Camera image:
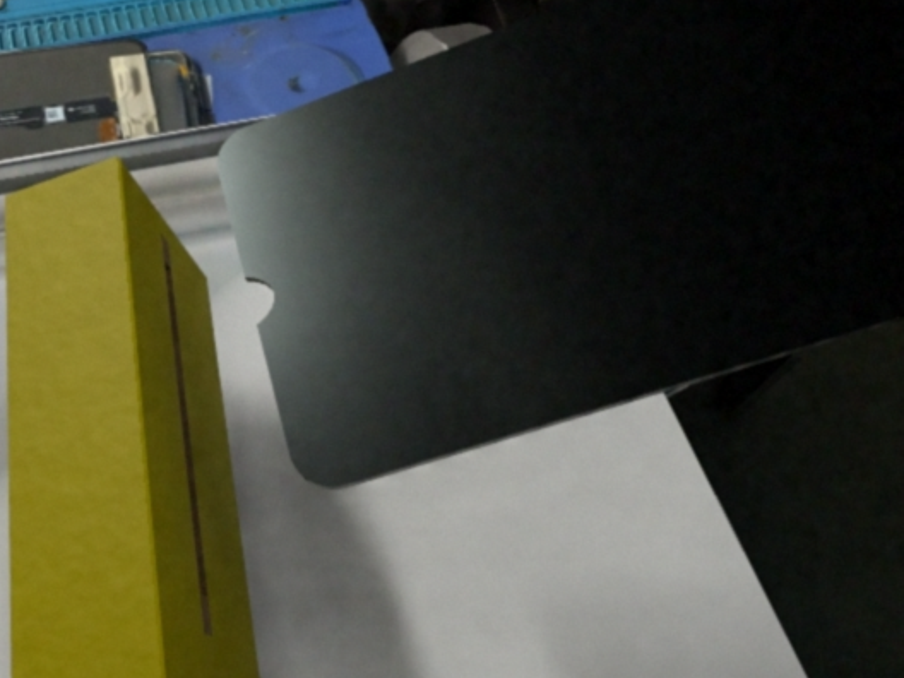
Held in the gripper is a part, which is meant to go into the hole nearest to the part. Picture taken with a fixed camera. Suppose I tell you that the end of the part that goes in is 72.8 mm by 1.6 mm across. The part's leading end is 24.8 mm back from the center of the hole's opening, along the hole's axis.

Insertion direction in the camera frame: [-0.94, 0.25, 0.24]
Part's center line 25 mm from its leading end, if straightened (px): (394, 260)
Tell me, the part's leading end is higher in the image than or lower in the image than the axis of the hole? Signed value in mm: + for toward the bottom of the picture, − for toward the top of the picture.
-17
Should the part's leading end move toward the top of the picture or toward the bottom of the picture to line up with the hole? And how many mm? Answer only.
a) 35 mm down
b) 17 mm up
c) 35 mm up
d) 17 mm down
d
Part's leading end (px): (251, 303)
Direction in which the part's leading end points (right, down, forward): [-0.94, 0.31, 0.17]
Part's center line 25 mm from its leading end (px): (392, 253)
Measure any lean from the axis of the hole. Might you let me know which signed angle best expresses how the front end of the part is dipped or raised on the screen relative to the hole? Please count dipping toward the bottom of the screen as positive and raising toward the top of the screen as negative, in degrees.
+3°
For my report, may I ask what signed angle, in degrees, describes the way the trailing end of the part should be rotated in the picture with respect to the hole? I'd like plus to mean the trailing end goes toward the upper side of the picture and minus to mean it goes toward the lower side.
-3°
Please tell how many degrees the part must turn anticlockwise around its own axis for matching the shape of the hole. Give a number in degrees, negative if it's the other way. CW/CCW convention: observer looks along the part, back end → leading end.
-1
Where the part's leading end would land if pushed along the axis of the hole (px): (121, 341)
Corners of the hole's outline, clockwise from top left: (164, 261), (170, 269), (207, 597), (200, 593)
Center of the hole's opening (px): (184, 415)
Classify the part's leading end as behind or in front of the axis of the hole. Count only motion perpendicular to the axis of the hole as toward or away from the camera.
In front
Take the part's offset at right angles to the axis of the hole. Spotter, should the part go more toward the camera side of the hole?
No
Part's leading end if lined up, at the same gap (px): (299, 384)
